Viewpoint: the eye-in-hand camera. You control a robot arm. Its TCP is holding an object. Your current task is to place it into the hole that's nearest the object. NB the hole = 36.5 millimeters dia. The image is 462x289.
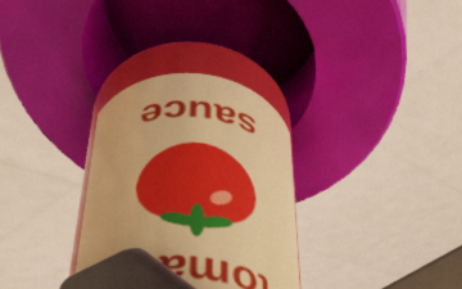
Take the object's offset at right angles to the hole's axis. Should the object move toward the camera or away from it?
toward
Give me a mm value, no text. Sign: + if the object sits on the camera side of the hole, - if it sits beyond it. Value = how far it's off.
-8
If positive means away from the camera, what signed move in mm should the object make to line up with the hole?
-8 mm
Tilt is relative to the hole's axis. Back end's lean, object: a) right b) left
a
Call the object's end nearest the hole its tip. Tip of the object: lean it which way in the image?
Right
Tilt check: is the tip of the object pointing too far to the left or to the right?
left
